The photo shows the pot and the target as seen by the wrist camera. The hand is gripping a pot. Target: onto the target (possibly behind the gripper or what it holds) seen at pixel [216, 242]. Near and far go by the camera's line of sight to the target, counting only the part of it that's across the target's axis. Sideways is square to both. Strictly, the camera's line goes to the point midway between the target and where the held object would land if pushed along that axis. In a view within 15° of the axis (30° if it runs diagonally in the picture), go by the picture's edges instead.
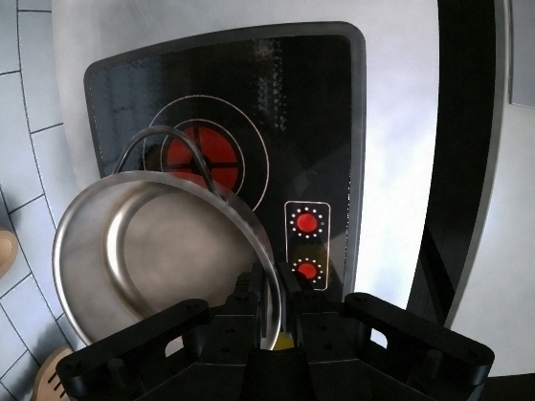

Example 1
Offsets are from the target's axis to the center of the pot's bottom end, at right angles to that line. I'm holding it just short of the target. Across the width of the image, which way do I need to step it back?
To the right.

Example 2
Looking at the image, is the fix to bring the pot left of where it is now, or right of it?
The fix is to bring it right.

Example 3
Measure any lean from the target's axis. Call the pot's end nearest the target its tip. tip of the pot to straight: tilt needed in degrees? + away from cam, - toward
-15°

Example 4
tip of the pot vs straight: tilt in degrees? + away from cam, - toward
+15°

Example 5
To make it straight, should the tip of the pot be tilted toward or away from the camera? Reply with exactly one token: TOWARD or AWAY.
TOWARD

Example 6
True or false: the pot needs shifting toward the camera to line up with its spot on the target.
False
